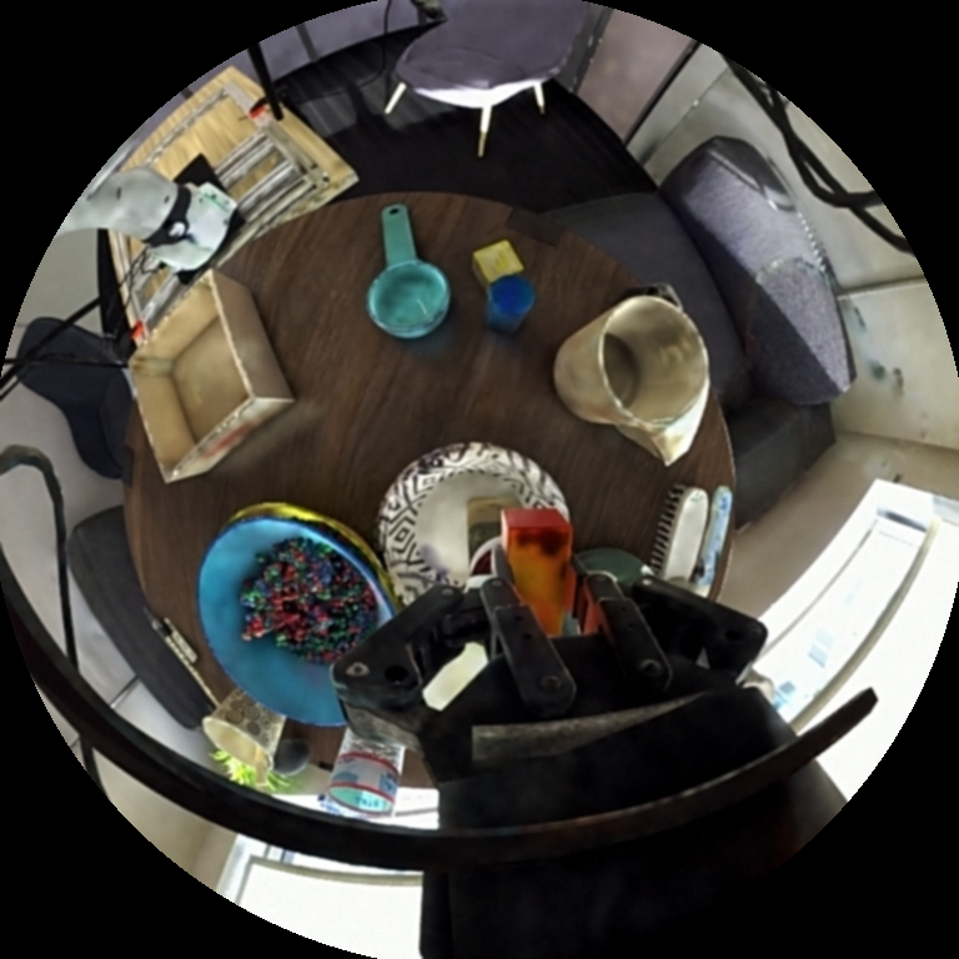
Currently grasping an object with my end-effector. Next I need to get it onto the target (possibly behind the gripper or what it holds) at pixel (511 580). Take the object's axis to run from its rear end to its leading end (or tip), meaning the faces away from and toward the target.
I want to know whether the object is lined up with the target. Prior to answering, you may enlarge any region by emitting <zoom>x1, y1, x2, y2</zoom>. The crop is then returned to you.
<zoom>390, 430, 610, 650</zoom>
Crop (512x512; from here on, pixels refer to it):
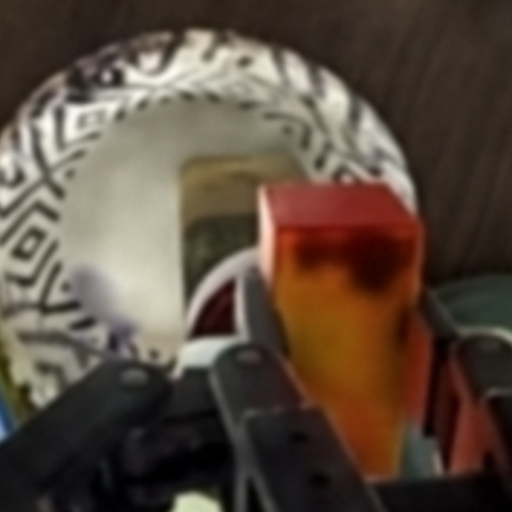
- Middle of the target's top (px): (281, 348)
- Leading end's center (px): (320, 305)
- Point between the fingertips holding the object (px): (324, 307)
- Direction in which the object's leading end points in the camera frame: [-0.02, -0.20, 0.98]
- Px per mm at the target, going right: 4.3
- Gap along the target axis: 1.3 mm
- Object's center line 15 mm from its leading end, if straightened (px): (332, 334)
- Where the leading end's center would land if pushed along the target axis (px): (319, 302)
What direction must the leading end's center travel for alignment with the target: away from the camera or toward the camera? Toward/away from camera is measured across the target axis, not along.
Away
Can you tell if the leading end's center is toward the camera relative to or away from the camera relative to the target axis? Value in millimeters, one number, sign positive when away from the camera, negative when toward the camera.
-8.2
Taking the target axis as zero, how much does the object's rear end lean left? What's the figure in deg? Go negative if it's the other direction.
1
